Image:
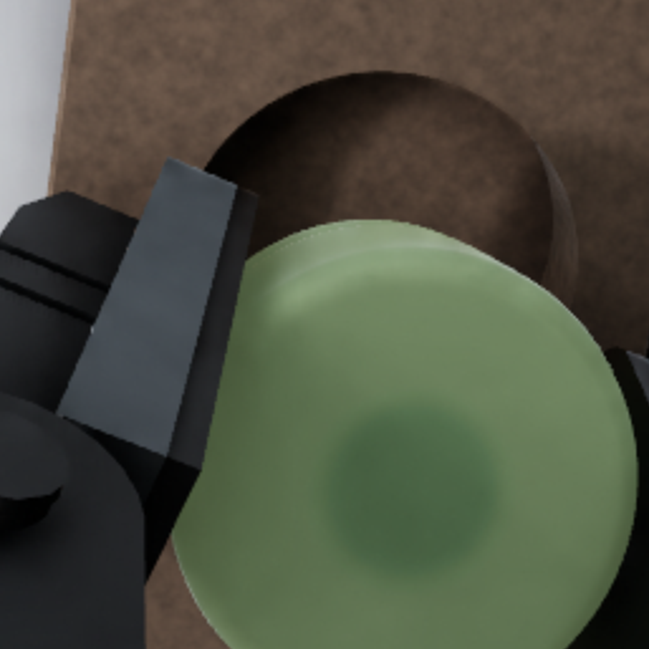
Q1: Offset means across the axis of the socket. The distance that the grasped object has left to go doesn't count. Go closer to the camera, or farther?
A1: Closer.

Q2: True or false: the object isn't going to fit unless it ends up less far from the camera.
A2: True

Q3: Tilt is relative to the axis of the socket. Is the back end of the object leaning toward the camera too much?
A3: Yes

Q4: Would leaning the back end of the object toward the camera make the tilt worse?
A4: Yes

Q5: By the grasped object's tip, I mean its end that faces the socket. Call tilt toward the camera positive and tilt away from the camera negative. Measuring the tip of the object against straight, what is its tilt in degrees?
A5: -12°

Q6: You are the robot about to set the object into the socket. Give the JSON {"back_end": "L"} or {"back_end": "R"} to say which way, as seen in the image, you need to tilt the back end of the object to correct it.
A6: {"back_end": "L"}

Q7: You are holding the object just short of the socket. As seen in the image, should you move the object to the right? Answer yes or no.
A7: Yes

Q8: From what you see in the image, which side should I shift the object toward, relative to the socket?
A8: The right

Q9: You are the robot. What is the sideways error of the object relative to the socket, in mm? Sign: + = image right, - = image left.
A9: -3 mm
